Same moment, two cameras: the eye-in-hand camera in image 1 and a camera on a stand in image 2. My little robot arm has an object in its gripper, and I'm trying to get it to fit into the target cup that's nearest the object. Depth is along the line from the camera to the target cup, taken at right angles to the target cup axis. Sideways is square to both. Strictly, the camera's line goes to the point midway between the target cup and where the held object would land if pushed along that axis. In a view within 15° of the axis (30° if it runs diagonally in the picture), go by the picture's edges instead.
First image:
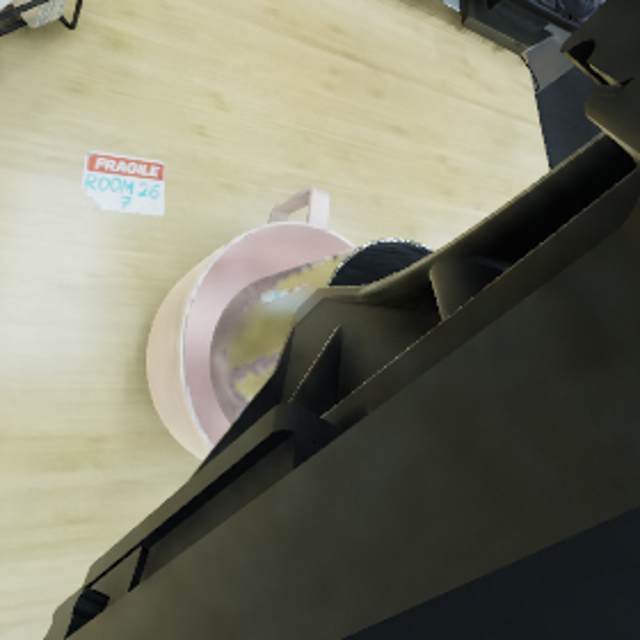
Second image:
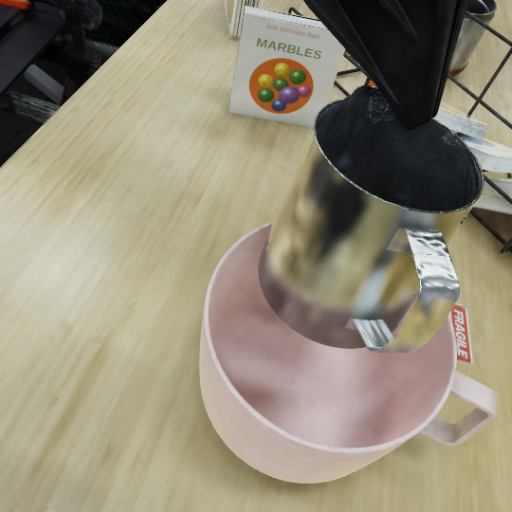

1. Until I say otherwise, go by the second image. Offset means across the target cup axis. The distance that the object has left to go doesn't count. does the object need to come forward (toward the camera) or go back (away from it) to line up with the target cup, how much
forward, 12 mm
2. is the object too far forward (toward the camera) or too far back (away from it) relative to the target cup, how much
too far back, 12 mm
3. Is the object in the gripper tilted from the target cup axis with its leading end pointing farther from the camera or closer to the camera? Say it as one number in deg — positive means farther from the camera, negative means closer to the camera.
-3
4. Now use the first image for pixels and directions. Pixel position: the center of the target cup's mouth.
[308, 349]
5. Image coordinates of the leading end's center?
[288, 359]
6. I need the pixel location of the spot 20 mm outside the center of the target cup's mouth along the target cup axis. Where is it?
[332, 346]
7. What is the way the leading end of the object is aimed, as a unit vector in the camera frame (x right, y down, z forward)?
[-0.42, 0.31, 0.85]
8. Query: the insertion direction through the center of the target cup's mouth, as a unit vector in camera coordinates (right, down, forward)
[-0.47, 0.29, 0.83]
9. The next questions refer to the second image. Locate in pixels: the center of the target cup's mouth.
[335, 313]
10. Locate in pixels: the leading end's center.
[332, 281]
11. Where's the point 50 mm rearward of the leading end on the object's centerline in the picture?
[367, 211]
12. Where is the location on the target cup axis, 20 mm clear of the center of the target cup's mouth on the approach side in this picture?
[347, 291]
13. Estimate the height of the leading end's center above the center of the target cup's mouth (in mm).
5 mm
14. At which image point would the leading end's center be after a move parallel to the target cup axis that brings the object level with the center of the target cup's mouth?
[329, 287]
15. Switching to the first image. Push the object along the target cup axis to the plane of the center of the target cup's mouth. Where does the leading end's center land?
[283, 359]
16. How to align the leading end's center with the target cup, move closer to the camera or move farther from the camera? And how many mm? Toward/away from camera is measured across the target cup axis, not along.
Farther, 14 mm
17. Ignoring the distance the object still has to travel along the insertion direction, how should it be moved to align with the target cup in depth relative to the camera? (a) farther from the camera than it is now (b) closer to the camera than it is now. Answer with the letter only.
a
